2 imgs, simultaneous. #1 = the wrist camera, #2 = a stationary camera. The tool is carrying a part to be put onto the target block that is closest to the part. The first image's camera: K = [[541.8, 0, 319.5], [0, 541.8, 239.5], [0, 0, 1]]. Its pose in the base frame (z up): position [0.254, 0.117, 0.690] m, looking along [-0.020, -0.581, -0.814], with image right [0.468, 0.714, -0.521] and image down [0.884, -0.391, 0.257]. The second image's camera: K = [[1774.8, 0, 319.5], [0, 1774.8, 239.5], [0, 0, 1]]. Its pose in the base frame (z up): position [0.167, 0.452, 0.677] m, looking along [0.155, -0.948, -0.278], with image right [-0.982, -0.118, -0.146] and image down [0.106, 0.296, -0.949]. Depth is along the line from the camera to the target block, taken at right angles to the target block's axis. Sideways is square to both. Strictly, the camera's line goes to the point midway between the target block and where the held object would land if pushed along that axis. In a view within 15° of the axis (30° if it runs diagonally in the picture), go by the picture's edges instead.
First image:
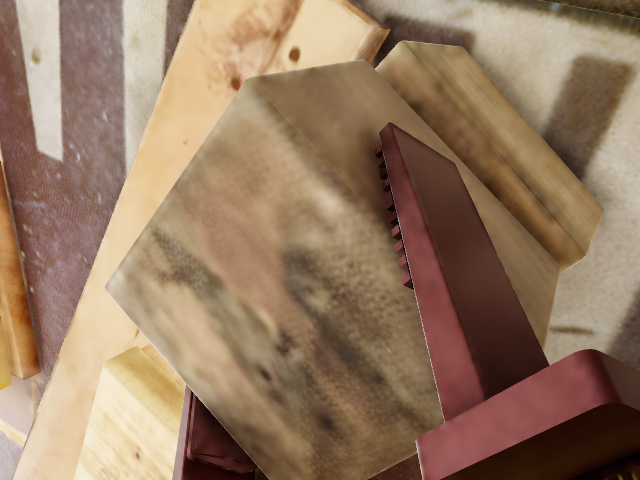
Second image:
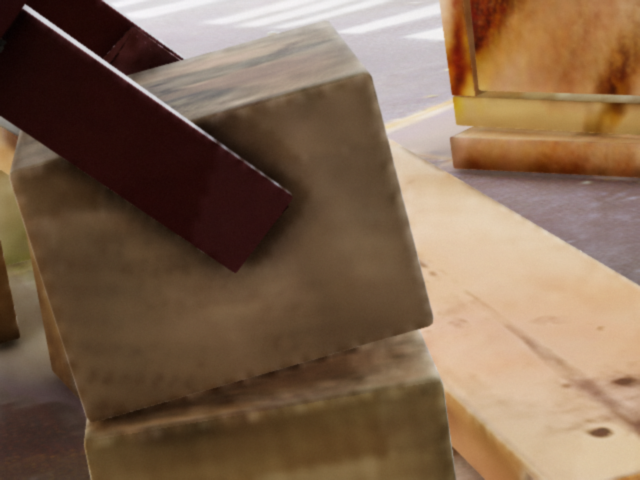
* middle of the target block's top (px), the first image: (393, 225)
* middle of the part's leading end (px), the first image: (373, 240)
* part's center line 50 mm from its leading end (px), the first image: (304, 304)
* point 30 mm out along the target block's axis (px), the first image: (352, 249)
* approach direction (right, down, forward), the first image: [0.52, -0.26, 0.81]
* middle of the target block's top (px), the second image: (254, 350)
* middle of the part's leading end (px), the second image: (250, 322)
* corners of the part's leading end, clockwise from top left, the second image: (92, 319), (386, 236), (436, 326), (88, 426)
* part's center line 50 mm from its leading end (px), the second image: (198, 141)
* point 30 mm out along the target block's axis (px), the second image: (236, 239)
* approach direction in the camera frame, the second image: [0.15, 0.95, 0.28]
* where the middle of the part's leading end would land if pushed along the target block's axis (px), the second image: (253, 342)
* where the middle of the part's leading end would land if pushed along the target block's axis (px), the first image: (380, 236)

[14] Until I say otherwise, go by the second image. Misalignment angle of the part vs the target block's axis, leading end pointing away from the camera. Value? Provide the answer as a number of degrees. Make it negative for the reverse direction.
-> 0

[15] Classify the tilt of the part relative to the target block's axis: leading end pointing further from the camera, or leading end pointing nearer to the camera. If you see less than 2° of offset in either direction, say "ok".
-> ok

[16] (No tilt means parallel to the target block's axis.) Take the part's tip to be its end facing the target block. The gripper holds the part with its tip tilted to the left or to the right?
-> The tip is tilted to the right.

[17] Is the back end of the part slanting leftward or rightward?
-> It slants leftward.

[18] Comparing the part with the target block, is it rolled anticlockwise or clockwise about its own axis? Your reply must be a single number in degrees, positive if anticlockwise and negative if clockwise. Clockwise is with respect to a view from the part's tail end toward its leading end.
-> 1

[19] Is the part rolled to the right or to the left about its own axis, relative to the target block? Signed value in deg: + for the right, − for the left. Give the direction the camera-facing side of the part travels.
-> 1

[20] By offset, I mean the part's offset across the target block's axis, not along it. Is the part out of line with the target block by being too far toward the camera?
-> No

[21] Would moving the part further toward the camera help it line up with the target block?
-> Yes

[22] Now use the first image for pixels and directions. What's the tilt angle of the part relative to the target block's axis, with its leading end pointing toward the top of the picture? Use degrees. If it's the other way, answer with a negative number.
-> 6
